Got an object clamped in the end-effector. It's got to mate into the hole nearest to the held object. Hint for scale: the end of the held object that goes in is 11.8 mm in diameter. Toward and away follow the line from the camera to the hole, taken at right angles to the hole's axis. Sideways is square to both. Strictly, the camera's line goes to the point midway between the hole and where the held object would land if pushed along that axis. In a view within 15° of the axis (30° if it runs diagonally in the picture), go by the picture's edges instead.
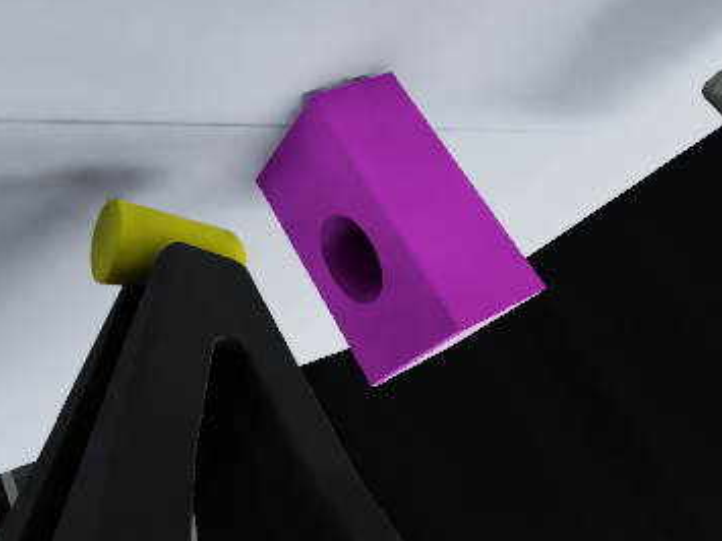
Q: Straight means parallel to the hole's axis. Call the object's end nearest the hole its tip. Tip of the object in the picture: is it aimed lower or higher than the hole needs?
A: lower
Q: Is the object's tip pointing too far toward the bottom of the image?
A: Yes
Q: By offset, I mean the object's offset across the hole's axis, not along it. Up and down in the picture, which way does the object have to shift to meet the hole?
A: Down
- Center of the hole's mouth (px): (349, 259)
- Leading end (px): (242, 264)
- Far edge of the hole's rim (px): (326, 267)
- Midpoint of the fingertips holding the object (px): (186, 266)
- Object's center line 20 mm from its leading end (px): (131, 244)
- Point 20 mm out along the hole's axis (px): (256, 298)
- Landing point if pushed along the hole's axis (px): (341, 225)
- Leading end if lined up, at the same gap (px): (251, 301)
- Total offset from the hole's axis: 6 mm
